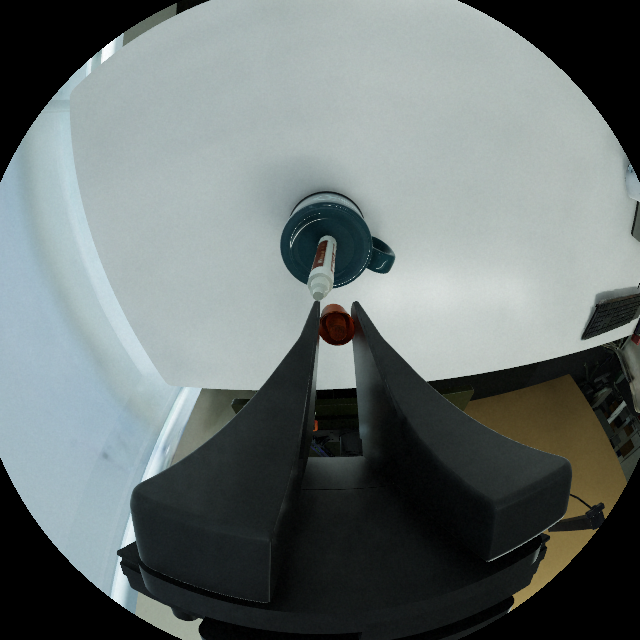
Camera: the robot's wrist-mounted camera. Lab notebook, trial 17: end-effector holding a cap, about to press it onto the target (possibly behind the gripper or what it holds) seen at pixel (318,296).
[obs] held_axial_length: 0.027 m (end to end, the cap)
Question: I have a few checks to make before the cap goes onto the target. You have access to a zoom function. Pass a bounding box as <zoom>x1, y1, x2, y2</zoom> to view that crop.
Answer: <zoom>280, 290, 380, 390</zoom>
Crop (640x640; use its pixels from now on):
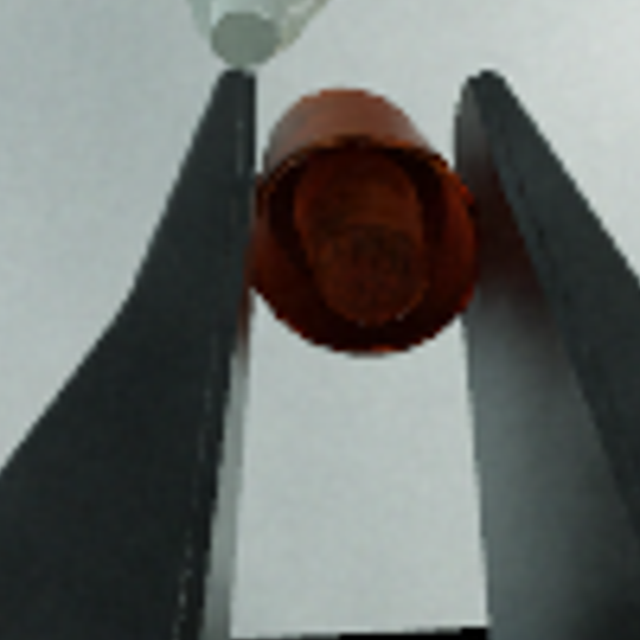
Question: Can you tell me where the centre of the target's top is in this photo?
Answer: (245, 40)
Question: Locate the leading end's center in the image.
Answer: (346, 164)
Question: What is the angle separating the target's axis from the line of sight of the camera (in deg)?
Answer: 30
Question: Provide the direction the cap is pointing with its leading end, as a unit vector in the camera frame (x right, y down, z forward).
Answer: [0.04, -0.34, 0.94]
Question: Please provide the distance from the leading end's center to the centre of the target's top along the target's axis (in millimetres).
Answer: 11.0
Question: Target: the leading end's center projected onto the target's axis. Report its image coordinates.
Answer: (240, 101)
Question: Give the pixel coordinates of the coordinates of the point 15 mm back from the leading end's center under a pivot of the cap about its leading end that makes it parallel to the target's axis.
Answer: (349, 266)
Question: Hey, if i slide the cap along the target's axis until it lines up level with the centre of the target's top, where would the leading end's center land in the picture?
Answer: (344, 99)
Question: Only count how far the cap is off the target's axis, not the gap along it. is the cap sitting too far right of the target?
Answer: yes
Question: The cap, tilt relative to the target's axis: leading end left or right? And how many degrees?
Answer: 1° right
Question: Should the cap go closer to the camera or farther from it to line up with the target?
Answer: Closer
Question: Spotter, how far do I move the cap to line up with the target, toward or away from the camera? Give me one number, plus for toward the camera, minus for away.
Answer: +6.4 mm
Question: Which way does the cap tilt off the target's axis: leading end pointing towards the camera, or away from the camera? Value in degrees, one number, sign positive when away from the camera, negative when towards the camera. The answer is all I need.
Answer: 15
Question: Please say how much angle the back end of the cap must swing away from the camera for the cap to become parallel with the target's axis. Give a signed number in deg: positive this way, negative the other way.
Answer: 15
